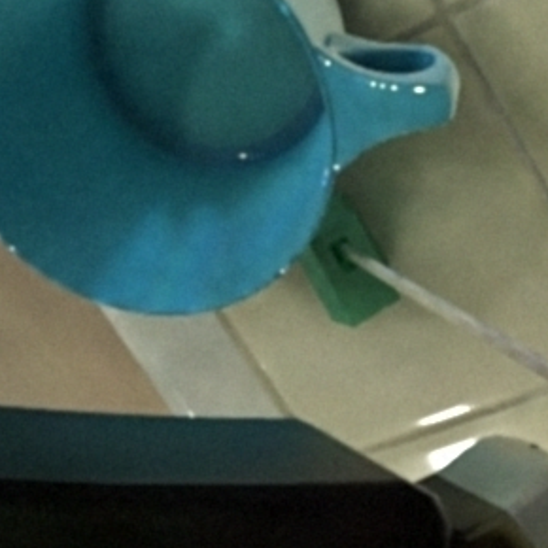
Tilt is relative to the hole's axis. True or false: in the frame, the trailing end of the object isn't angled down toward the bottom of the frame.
False

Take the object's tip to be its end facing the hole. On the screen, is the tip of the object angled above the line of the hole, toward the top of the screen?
Yes

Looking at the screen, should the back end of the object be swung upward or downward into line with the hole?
upward

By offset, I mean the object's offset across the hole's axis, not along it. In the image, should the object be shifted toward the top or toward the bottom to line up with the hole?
Toward the bottom

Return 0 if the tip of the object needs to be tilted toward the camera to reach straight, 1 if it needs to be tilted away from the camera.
0

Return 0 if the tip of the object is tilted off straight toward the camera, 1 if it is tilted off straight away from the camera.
1

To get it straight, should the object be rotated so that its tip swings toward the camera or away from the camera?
Toward the camera

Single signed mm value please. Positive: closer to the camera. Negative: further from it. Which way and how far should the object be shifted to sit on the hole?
-2

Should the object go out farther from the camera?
Yes
